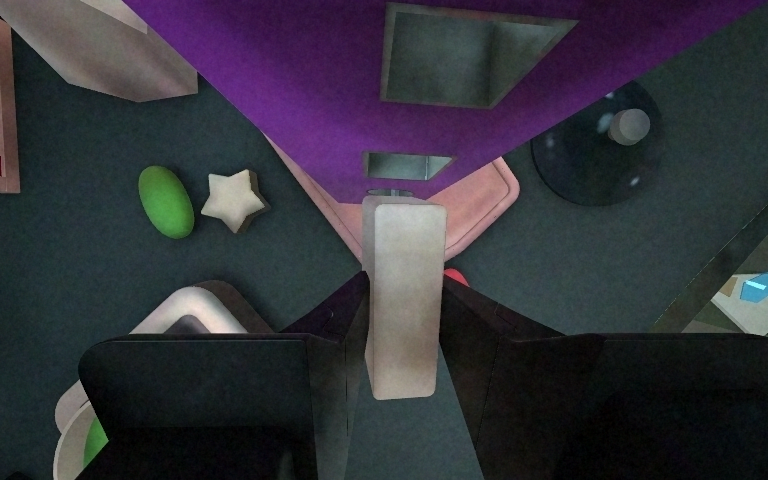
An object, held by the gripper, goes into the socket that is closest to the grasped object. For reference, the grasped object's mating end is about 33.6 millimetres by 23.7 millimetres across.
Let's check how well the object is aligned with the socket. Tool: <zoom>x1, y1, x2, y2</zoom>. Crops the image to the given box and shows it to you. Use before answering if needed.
<zoom>240, 80, 640, 480</zoom>
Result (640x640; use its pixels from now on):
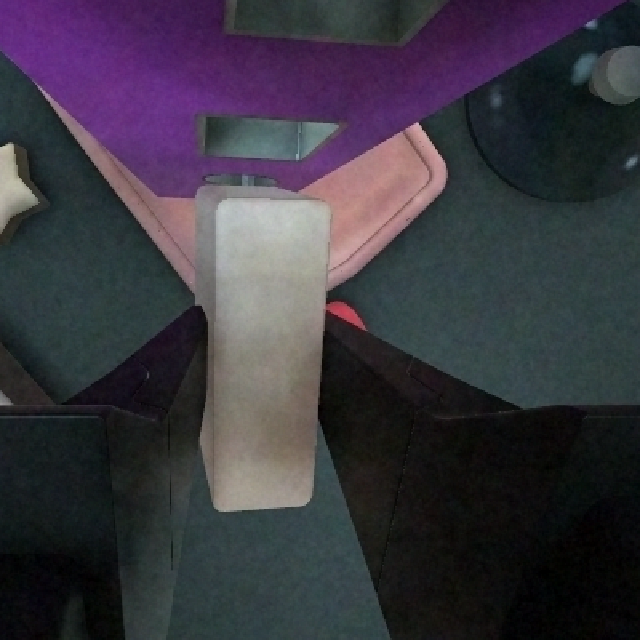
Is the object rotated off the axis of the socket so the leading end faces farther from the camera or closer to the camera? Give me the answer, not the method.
closer
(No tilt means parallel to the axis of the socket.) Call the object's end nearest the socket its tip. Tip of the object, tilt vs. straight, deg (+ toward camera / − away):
12°
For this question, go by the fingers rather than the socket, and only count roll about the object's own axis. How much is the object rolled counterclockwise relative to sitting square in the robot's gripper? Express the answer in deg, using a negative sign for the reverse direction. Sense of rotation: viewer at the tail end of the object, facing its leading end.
-9
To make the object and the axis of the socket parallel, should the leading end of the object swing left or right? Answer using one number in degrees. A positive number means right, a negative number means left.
1
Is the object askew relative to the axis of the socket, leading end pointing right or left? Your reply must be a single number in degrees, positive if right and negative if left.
-1
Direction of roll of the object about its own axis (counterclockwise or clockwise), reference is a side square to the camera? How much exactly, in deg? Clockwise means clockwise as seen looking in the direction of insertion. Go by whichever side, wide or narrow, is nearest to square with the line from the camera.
15° clockwise
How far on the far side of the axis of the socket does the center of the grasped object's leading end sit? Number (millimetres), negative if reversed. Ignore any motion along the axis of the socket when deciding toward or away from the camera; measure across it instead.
-1.6
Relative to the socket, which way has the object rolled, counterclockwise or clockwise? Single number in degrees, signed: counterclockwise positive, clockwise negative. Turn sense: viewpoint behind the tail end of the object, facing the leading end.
-9
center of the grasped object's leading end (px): [255, 189]
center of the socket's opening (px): [260, 142]
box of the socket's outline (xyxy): [202, 114, 341, 161]
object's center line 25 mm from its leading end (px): [251, 295]
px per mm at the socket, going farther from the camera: 1.1
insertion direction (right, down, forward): [0.05, -1.00, -0.03]
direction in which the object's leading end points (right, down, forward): [0.03, -0.97, -0.24]
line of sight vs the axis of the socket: 76°
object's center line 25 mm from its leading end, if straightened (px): [249, 300]
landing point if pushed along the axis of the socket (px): [258, 140]
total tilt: 12°
